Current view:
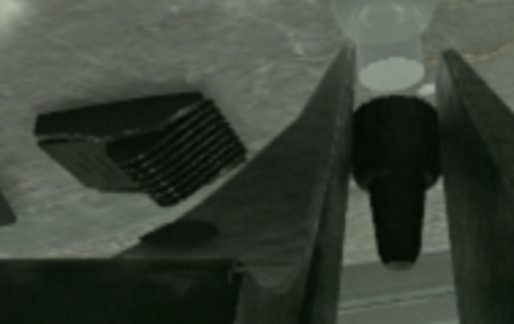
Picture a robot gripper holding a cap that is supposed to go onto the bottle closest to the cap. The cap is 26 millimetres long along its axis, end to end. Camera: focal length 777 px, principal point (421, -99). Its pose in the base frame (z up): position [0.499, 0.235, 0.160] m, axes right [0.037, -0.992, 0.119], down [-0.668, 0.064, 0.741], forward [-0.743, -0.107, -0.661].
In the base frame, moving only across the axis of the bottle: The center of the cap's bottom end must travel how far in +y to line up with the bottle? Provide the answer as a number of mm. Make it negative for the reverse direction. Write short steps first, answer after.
Move right ≈ 0.1 mm, along [0.06, -1.00, 0.00]
Move away from the camera ≈ -4.7 mm, along [-1.00, -0.06, 0.00]
y: 0.1 × -1.0 + -4.7 × -0.06 = 0.2 mm
Answer: +0.2

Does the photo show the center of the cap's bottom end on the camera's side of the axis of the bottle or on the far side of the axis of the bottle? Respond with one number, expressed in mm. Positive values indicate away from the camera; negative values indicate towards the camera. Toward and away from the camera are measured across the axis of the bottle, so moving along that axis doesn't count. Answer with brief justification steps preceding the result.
Leading end at (395, 115), bottle at (391, 75)
Gap along the axis ≈ 5.4 mm
Pushed straight on, it lands at (392, 88)
Its miss has a component of 12.9 px away from the camera
Scale that way ≈ 2.73 px/mm
Offset = 12.9 / 2.73 = 4.7 mm
Answer: +4.7

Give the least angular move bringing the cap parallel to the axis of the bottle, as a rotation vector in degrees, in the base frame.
[4, -1, 0]

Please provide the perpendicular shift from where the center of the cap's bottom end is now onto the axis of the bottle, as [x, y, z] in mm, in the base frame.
[4.7, 0.2, 0.0]

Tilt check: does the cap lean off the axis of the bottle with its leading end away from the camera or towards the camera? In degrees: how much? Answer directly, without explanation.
away, 1°

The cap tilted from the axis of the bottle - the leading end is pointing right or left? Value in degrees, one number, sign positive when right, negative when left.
+4

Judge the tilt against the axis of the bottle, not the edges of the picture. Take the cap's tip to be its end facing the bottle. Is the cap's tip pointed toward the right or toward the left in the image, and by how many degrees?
Toward the right, 4°

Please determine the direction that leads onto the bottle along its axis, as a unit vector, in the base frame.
[0.00, 0.00, -1.00]
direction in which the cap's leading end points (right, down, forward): [-0.05, -0.74, 0.68]
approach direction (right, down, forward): [-0.12, -0.74, 0.66]
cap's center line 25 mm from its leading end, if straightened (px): (410, 262)
